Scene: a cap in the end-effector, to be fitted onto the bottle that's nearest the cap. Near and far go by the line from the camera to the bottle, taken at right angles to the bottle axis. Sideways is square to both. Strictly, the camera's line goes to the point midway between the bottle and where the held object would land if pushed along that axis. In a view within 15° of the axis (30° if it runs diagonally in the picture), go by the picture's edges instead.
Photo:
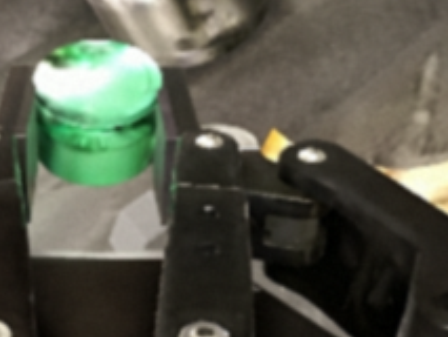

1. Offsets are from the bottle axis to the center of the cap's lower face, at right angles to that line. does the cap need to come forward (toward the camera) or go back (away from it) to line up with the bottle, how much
forward, 4.4 mm
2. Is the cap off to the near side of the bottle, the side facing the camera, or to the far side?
far
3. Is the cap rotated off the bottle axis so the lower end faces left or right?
left
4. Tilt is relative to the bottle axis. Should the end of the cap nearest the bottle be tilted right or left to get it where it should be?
right
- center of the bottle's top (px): (151, 225)
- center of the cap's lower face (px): (96, 141)
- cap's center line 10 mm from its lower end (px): (96, 110)
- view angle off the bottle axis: 43.8°
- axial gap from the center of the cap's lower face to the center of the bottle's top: 30.8 mm
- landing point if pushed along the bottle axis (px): (148, 213)
